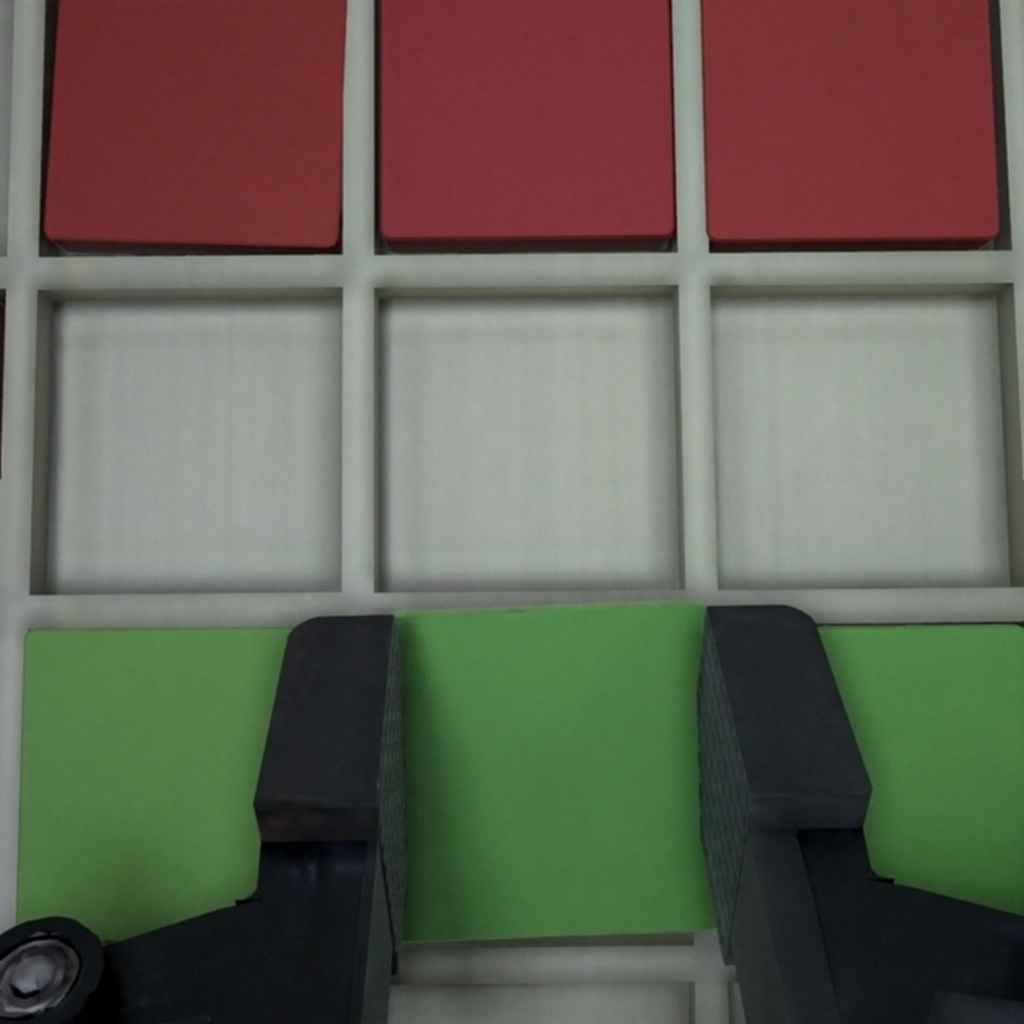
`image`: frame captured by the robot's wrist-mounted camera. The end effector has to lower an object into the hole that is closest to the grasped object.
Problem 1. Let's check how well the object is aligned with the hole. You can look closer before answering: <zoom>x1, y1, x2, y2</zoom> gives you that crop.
<zoom>280, 394, 910, 1024</zoom>
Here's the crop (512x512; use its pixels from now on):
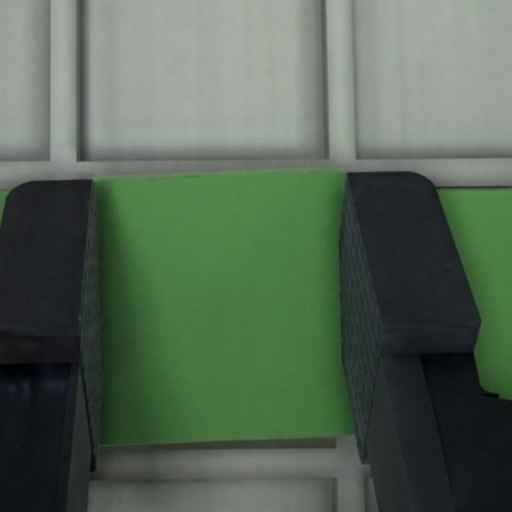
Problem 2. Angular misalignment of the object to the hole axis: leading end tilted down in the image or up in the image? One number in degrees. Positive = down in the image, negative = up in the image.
-5.7
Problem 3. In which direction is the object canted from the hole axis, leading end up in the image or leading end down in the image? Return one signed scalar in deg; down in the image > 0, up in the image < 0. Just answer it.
-5.7
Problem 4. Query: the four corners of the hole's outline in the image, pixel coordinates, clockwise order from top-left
(75, 188), (331, 185), (337, 449), (74, 452)
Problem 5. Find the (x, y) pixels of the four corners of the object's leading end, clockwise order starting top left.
(85, 176), (343, 166), (352, 422), (95, 433)
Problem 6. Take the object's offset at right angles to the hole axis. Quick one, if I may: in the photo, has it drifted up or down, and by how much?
Up, 2.2 mm
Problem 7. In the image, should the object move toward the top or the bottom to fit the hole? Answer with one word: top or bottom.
bottom
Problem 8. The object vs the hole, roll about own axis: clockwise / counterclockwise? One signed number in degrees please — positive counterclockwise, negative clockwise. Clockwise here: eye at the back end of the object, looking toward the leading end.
1.7
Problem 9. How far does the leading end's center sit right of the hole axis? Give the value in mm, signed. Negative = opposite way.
1.4
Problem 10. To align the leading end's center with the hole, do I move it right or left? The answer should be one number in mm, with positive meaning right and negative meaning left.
-1.4
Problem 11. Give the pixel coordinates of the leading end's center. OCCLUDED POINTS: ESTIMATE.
(219, 299)
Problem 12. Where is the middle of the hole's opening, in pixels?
(204, 317)
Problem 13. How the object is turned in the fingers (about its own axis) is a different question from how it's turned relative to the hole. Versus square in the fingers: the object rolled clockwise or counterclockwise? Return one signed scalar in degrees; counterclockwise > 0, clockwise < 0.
0.7
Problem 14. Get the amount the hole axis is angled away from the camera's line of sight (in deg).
8.1°
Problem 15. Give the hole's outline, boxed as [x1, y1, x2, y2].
[74, 185, 337, 452]
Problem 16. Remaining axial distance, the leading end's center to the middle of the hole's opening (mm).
Hard to tell from nearly end-on: roughly 0 to 6 mm. A look from the side would help.
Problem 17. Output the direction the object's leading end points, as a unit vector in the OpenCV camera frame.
[-0.01, -0.01, 1.00]
